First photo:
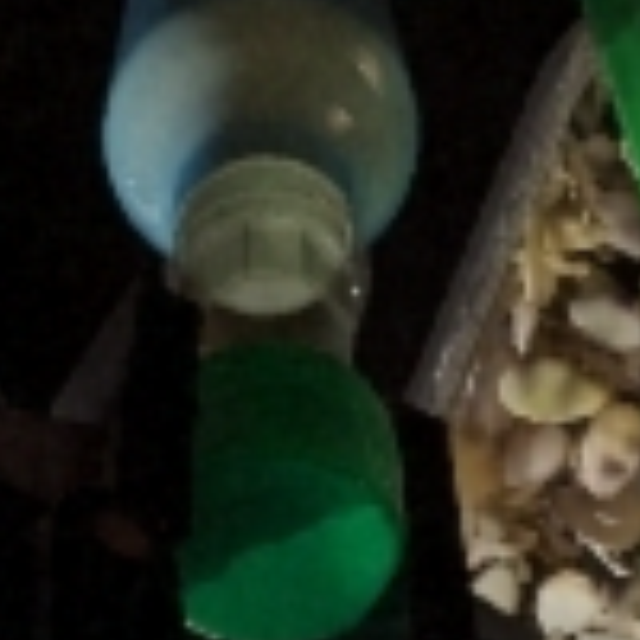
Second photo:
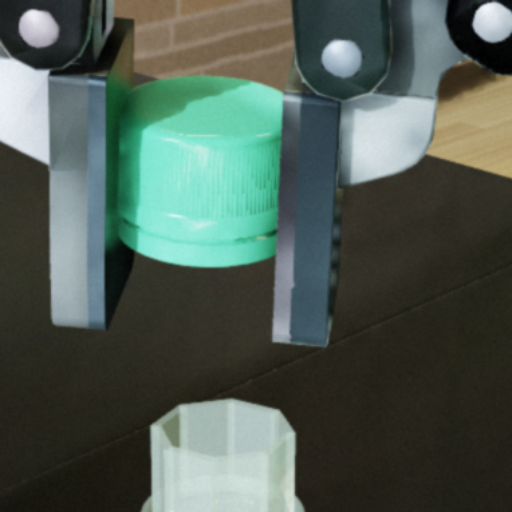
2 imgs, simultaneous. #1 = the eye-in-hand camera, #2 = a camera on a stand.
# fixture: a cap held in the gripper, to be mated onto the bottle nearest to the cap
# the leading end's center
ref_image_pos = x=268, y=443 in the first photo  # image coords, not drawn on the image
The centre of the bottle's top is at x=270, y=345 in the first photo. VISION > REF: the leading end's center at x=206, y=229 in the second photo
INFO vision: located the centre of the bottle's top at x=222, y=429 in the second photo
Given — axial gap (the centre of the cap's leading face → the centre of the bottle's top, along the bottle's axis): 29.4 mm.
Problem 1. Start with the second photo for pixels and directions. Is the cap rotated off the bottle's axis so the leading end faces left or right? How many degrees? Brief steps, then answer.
Leading end at x=206, y=229
10 mm back along its center line: x=207, y=162
If it were straight, that would be at x=206, y=160
The difference has a component of 1.9 px right
At about 7.32 px/mm, that's 1.9 / 7.32 = 0.3 mm
Its rear end leans asin(0.3 / 10) = 2° that way, so its leading end points left
Answer: 2 degrees left
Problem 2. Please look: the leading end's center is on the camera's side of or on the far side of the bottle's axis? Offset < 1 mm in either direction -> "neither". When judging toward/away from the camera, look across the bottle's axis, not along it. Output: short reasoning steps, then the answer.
The second photo: leading end at x=206, y=229, bottle at x=222, y=429
The first photo: leading end at x=268, y=443, bottle at x=270, y=345
Let g be the gap along the axis, d the offset away from the second photo's camera, and s the offset to the right in the second photo
s ≈ -2.3 mm
In the second photo it looks 28.0 mm out along the axis: 0.9 g + 0.44 d = 28.0
In the first photo it looks 10.1 mm out along the axis: 0.47 g - 0.81 d + 0.35 s = 10.1
Solving: g = 29.4 mm, d = 3.6 mm
Answer: far side
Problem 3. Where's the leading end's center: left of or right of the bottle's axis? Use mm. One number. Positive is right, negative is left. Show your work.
Leading end at x=206, y=229, bottle at x=222, y=429
Gap along the axis ≈ 29.4 mm
Pushed straight on, it lands at x=207, y=418
Its miss has a component of 15.6 px left
Scale that way ≈ 6.93 px/mm
Offset = 15.6 / 6.93 = 2.3 mm
Answer: -2.3
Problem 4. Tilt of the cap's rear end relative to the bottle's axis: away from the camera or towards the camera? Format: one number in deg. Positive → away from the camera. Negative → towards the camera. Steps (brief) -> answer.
Leading end at x=206, y=229
10 mm back along its center line: x=207, y=162
If it were straight, that would be at x=206, y=160
The difference has a component of 1.7 px towards the camera
At about 2.3 px/mm, that's 1.7 / 2.3 = 0.7 mm
Its rear end leans asin(0.7 / 10) = 4° that way, so its leading end points away from the camera
Answer: -4
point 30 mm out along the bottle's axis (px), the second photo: x=222, y=233
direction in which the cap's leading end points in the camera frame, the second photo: [-0.07, 0.87, 0.48]
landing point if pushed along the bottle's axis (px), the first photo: x=262, y=314
